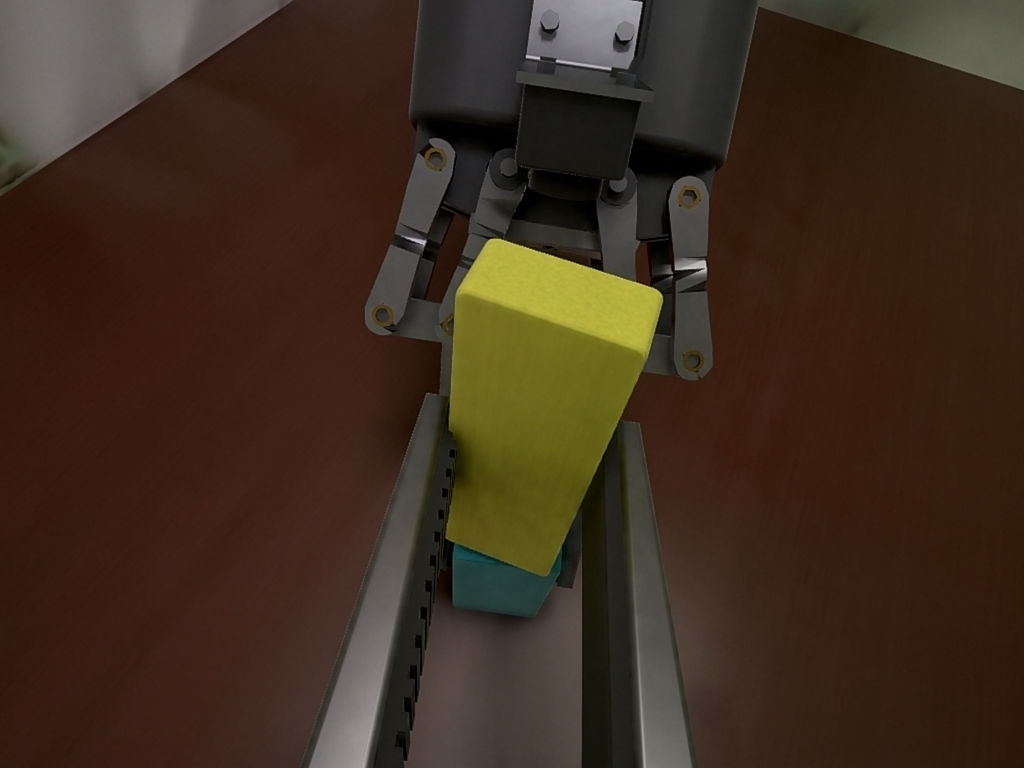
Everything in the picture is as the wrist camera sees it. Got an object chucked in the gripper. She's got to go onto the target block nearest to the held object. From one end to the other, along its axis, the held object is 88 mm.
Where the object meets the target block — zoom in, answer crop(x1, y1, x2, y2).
crop(320, 270, 700, 650)
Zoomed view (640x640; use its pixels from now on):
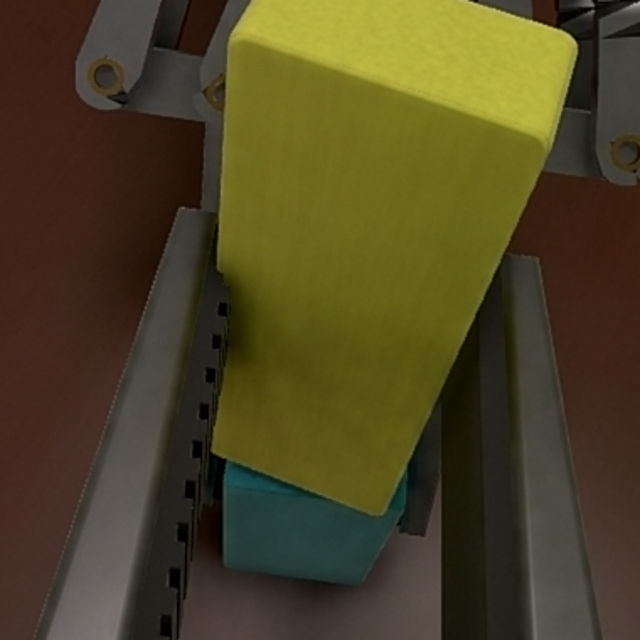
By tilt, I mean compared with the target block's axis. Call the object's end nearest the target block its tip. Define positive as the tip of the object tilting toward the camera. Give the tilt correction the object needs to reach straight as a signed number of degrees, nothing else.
-6
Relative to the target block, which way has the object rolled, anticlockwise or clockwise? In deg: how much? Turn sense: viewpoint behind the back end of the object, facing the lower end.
clockwise, 14°
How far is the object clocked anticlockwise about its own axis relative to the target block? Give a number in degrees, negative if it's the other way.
-14
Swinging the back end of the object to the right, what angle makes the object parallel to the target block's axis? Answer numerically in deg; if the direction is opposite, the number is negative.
-1
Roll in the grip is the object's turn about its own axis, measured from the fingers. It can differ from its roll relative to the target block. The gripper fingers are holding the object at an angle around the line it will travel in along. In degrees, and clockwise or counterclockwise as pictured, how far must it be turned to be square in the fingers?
14 degrees, counterclockwise
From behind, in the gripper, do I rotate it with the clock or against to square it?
against
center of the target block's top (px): [319, 451]
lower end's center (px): [307, 447]
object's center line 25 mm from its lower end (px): [326, 373]
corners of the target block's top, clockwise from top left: [237, 396], [410, 419], [404, 510], [223, 486]
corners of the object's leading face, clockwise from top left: [239, 380], [406, 443], [381, 520], [206, 452]
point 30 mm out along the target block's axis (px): [336, 382]
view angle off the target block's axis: 18°
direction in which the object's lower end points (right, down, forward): [-0.11, 0.60, 0.79]
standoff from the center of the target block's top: 1.9 mm
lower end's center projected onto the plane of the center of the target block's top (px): [307, 451]
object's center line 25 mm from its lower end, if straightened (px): [320, 390]
